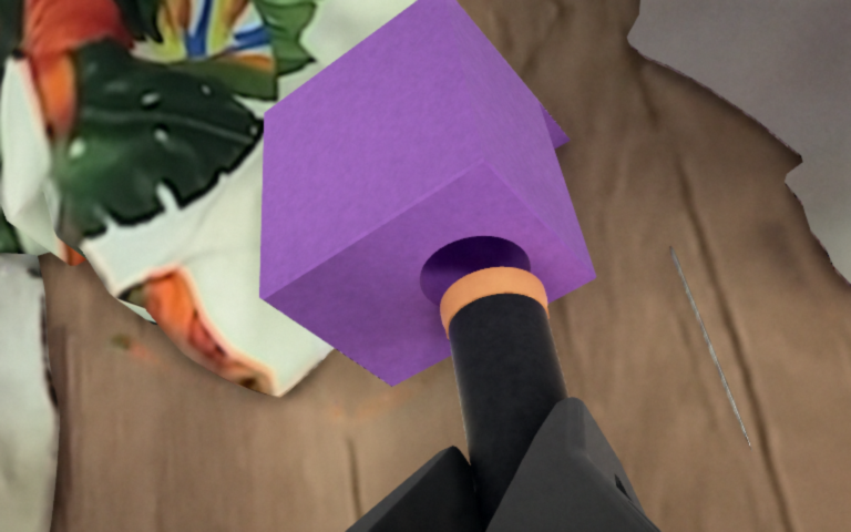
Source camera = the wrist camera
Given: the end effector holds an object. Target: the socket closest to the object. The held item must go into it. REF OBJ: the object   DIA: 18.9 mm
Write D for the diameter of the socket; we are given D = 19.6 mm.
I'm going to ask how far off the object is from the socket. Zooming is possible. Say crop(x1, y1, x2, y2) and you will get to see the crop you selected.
crop(320, 80, 680, 440)
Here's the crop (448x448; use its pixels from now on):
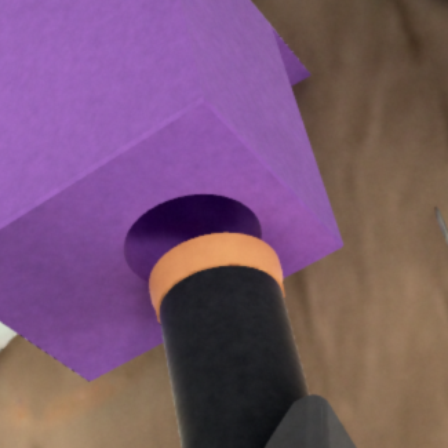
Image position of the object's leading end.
(214, 274)
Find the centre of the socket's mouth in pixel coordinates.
(192, 243)
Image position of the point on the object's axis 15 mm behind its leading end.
(232, 359)
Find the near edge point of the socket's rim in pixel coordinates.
(182, 196)
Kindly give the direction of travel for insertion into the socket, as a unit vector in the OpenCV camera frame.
[-0.11, -0.73, 0.68]
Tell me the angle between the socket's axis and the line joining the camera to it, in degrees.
48.5
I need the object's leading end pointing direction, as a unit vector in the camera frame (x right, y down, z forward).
[-0.12, -0.73, 0.67]
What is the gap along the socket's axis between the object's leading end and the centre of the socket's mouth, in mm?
2
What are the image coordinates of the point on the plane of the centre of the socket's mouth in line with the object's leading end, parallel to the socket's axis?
(212, 265)
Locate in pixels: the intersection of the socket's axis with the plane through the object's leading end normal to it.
(194, 252)
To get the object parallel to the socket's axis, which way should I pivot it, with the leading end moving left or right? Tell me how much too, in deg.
0.2° right
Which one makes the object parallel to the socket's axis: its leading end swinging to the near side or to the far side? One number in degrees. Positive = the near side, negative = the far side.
-0.8
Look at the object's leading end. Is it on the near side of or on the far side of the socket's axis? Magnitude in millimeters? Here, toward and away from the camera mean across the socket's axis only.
6 mm to the far side
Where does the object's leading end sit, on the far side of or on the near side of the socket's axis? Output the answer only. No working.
far side
